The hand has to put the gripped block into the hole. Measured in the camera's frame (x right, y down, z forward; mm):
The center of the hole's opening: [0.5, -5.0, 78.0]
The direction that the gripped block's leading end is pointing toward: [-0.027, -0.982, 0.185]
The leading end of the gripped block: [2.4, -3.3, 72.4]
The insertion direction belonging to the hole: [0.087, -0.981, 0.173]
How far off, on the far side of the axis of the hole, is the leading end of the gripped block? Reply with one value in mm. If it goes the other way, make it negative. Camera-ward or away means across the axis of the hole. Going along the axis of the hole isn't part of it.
-5

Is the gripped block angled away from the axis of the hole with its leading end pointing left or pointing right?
left

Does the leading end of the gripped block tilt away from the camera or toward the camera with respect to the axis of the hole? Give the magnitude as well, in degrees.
1 degree away

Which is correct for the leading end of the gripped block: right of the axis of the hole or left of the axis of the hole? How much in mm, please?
2 mm right
